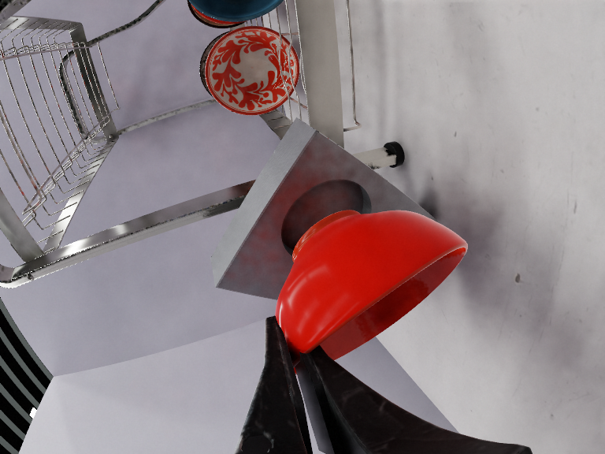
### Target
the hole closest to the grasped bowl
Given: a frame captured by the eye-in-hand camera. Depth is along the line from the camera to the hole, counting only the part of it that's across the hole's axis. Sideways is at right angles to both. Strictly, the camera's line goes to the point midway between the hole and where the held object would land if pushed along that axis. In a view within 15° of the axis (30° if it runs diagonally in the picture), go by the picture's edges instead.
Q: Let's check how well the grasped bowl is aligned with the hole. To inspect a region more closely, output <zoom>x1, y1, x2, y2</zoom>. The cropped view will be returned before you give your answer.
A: <zoom>200, 130, 430, 360</zoom>
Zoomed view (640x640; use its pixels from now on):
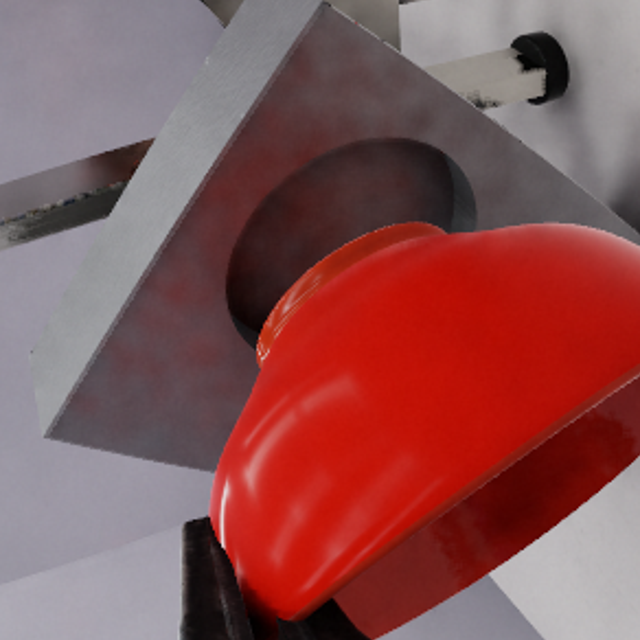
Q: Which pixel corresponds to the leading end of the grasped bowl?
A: [356, 305]
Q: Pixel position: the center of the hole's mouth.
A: [358, 262]
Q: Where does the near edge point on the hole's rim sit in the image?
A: [293, 170]
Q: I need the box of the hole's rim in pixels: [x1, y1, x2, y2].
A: [226, 137, 476, 368]
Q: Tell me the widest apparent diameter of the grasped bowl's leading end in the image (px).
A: 230 px
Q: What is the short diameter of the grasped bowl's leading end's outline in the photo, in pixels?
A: 105 px
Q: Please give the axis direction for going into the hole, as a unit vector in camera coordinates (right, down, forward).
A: [-0.35, -0.56, 0.75]
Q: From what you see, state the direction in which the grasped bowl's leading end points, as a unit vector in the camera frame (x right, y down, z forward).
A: [-0.48, -0.70, 0.53]
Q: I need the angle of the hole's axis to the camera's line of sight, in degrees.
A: 44 deg
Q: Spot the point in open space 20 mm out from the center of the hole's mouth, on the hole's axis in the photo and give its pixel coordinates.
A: [399, 317]
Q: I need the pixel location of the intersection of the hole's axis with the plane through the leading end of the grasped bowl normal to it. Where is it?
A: [377, 287]
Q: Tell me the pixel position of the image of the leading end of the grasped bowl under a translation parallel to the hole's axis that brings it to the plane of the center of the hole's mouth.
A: [338, 280]
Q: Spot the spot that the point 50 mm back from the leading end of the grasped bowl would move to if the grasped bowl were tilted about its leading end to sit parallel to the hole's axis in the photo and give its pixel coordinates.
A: [474, 475]
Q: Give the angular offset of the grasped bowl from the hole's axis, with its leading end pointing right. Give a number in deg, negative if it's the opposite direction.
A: 0
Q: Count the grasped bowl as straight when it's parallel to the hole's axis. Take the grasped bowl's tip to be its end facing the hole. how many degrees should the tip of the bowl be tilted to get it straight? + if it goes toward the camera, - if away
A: -16°
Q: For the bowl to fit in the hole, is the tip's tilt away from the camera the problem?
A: No
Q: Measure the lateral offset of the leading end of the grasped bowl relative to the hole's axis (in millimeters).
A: 6.0 mm
